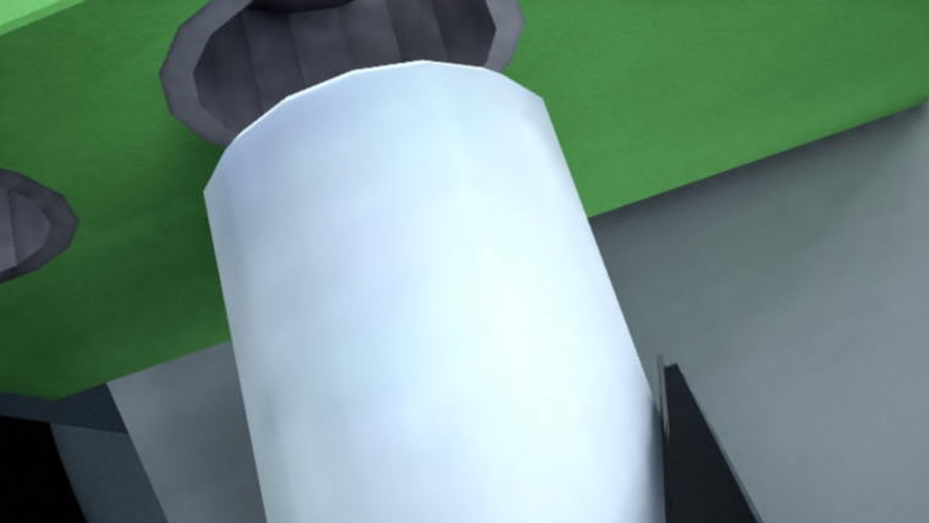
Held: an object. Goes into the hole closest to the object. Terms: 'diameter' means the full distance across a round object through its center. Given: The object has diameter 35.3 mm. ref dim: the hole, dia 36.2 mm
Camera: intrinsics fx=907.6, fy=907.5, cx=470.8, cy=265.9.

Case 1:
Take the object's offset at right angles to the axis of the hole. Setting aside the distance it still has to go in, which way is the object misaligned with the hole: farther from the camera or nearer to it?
Nearer
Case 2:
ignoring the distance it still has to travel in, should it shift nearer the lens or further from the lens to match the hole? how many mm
further from the lens, 11 mm
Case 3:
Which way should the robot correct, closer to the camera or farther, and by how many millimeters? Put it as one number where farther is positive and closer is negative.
+11 mm
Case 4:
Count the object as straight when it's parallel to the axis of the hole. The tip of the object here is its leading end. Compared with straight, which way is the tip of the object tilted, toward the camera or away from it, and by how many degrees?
Away from the camera, 4°
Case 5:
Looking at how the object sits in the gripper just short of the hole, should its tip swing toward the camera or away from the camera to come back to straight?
Its tip should swing 4° toward the camera.
